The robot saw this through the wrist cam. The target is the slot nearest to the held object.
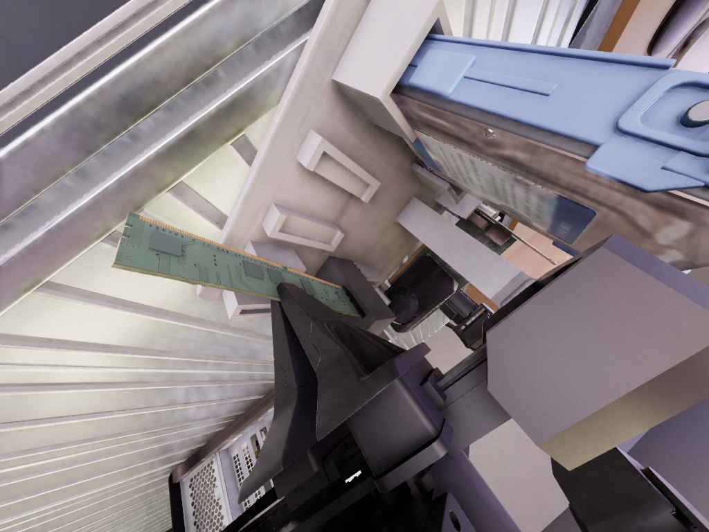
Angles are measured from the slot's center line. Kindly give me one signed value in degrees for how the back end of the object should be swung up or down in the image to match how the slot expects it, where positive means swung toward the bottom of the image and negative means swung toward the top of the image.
+10°

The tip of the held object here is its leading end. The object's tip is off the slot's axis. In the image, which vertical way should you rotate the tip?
Up

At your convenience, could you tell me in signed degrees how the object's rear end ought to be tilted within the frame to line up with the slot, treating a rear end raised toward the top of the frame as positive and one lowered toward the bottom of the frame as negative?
-10°

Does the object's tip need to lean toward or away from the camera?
It needs to lean toward the camera.

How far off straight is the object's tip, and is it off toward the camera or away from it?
3°, away from the camera

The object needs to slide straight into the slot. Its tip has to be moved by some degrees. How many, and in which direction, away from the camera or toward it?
3 degrees, toward the camera.
